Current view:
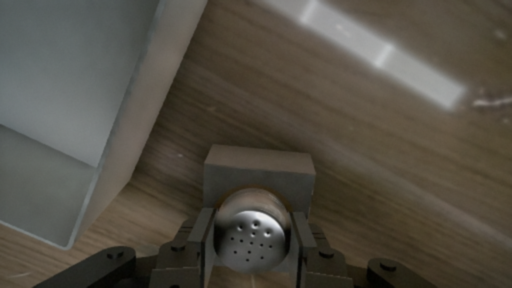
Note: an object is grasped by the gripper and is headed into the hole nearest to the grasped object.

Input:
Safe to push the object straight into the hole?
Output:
Not yet. Tilt the object's tail end 10 degrees to the far side, pivoting on its leading end. Move the object 4 mm to the far side. Then slide it straight in.
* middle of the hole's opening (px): (253, 221)
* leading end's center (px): (252, 221)
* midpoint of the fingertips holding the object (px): (251, 235)
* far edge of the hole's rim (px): (250, 250)
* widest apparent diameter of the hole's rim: 72 px
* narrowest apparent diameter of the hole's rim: 61 px
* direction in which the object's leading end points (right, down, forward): [0.02, -0.20, 0.98]
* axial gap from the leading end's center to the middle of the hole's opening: 6 mm
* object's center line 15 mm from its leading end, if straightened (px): (251, 242)
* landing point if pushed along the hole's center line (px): (253, 215)
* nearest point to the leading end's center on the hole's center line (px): (252, 228)
